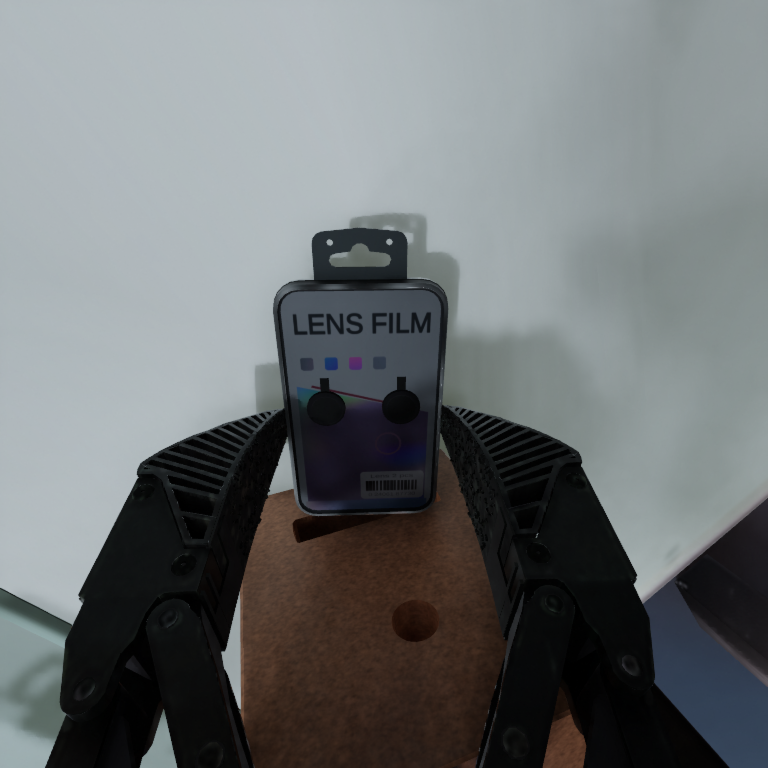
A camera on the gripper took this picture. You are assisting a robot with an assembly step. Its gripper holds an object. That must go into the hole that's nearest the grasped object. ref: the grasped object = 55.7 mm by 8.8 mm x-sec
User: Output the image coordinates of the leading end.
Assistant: (366, 509)

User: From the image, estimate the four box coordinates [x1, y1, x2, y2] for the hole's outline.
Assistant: [292, 483, 440, 541]

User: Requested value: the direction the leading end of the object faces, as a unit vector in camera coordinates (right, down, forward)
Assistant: [0.00, 0.89, 0.45]

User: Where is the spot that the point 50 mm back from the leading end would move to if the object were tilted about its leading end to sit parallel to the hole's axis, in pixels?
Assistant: (348, 396)

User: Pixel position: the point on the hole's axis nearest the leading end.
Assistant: (366, 505)

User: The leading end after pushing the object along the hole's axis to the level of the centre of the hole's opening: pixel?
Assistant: (367, 514)

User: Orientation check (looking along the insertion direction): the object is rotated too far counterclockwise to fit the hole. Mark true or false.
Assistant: False

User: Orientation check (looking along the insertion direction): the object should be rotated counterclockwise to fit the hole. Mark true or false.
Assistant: True

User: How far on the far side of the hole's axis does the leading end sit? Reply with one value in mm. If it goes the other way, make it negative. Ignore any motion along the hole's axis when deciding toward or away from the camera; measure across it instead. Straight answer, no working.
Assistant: -2.5

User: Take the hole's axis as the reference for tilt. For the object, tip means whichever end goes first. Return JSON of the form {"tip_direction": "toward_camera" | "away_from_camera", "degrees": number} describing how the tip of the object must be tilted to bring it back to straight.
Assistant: {"tip_direction": "toward_camera", "degrees": 5}

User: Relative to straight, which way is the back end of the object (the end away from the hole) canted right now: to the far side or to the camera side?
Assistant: Camera side

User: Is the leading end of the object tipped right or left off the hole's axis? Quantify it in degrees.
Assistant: left, 6 degrees

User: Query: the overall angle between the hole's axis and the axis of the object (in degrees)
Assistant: 8 degrees
